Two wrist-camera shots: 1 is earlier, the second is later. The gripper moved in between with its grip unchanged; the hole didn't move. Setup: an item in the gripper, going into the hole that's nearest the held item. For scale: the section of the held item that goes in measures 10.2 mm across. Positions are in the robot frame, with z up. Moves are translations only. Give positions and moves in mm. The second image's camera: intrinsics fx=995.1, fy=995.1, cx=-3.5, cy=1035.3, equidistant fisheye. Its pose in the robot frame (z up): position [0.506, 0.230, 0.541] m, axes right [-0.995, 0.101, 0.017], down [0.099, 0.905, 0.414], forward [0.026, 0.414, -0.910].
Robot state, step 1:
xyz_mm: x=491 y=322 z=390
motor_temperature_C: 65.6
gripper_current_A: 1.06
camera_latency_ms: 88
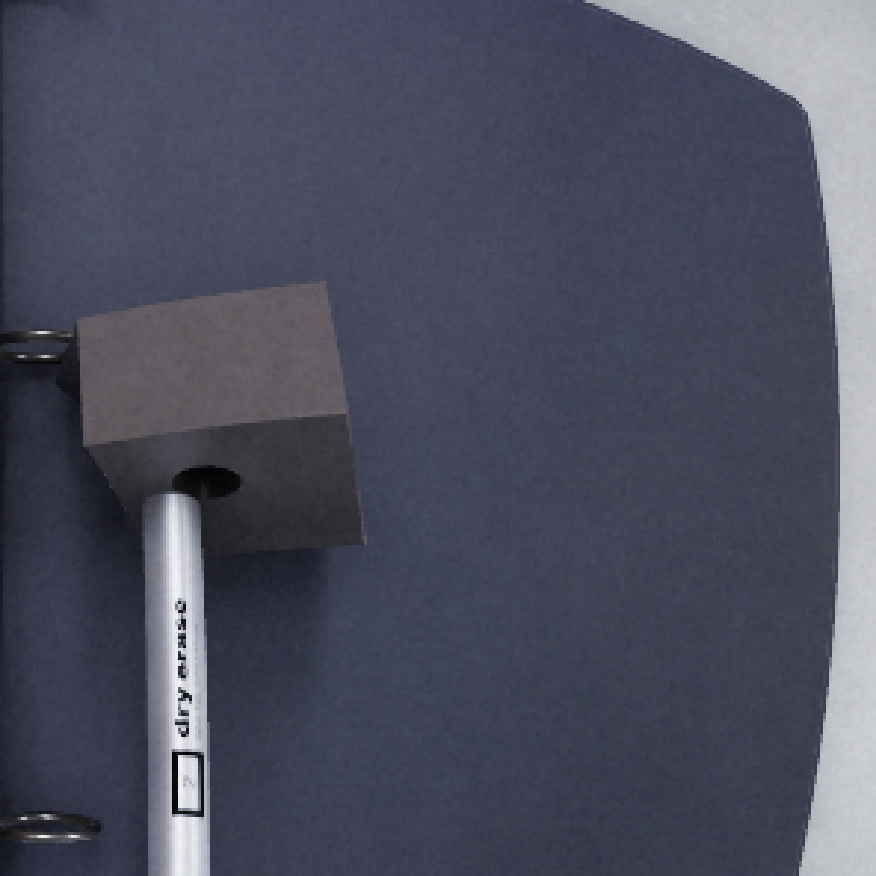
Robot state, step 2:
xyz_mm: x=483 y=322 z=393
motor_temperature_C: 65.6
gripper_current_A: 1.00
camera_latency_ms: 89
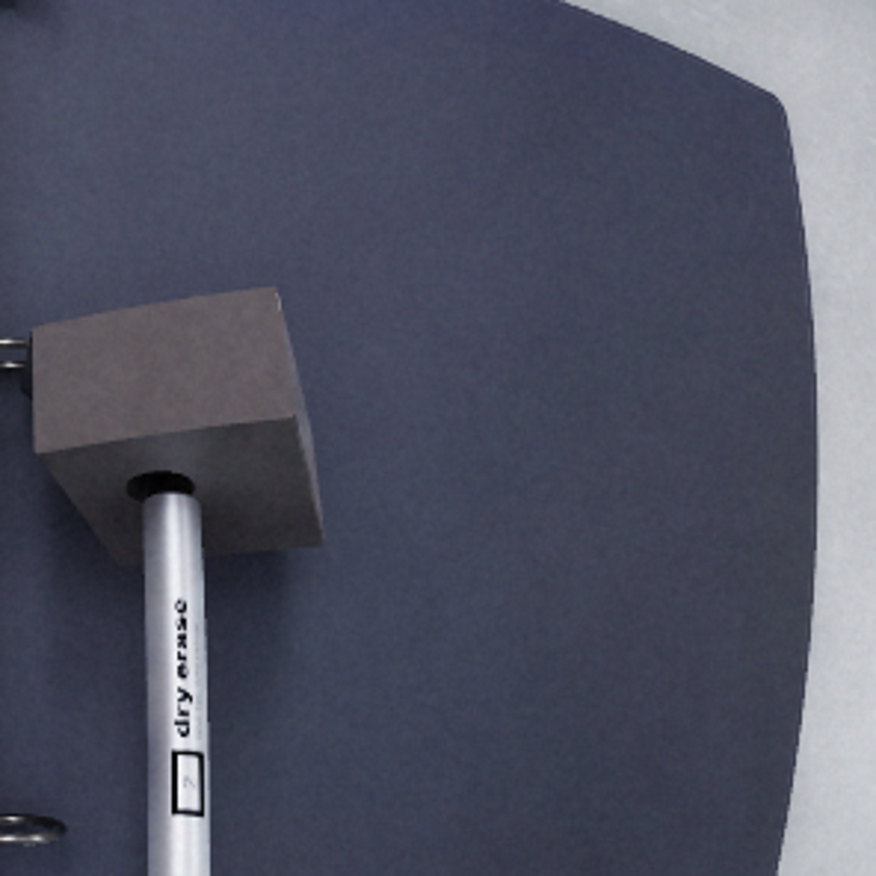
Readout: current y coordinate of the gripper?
322

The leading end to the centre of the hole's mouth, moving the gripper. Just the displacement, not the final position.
x=2 y=-2 z=3

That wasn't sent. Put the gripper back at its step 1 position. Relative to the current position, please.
x=8 y=0 z=-3
